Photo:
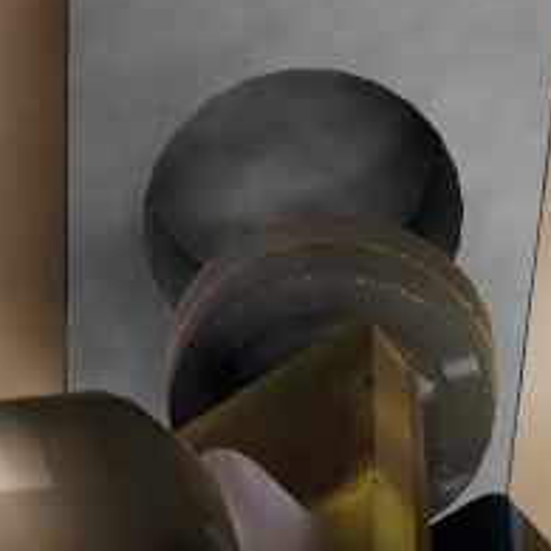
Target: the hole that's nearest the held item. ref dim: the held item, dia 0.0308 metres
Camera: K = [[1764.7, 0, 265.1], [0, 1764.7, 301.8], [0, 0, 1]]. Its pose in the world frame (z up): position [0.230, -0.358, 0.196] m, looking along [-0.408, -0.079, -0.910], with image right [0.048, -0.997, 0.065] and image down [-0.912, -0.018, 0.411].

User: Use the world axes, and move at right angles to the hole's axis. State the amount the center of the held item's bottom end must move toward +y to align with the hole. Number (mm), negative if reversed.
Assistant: 2
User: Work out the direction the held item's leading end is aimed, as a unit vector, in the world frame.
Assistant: [0.07, -0.09, -0.99]
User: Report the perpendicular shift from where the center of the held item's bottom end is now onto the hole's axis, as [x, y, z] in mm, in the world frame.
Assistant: [7.5, 1.6, 0.0]
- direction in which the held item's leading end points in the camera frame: [0.03, -0.47, 0.88]
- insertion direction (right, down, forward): [-0.06, -0.41, 0.91]
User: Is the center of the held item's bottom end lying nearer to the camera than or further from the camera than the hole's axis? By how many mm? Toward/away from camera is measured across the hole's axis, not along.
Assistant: further, 8 mm
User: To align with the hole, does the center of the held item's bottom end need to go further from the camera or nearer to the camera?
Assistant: nearer
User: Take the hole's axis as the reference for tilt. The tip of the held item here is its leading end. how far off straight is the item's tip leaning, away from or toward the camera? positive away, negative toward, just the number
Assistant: -2°
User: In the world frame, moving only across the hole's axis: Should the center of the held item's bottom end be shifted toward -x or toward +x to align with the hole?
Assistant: +x
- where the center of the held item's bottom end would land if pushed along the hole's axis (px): [315, 291]
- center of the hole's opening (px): [303, 223]
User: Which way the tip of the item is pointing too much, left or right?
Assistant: It points too much to the right.
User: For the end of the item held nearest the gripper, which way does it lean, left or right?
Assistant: left
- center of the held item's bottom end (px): [330, 362]
